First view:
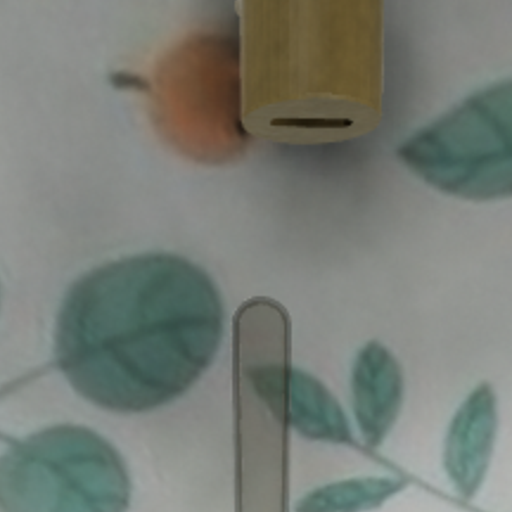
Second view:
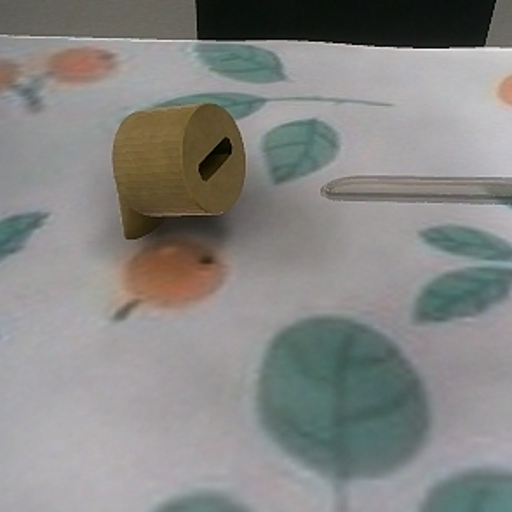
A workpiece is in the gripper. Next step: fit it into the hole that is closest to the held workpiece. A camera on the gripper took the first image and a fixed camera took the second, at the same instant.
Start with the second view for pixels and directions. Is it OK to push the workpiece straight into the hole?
No. Swing the workpiece's rear end 4° toward the top of the picture and 2° toward the viewer, pivoting on its leading end. Turn it 14° anticlockwise, as seen from its rear end. Shift the workpiece 6.5 mm toward the top of the picture and 5.3 mm away from the viewer. Then guide it straight in.
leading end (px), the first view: [261, 296]
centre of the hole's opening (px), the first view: [311, 122]
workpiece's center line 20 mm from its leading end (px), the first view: [261, 416]
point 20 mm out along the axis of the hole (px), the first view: [310, 253]
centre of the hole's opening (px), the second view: [216, 159]
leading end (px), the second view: [323, 187]
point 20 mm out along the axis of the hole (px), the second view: [303, 152]
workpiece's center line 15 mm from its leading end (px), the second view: [405, 190]
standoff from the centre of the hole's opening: 26.5 mm
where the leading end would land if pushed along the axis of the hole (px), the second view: [203, 192]
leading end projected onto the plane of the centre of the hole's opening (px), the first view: [261, 128]
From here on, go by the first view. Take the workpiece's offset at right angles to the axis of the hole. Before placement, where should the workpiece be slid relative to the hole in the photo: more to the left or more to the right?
It should be slid more to the right.
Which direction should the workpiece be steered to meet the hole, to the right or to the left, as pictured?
It should be steered to the right.
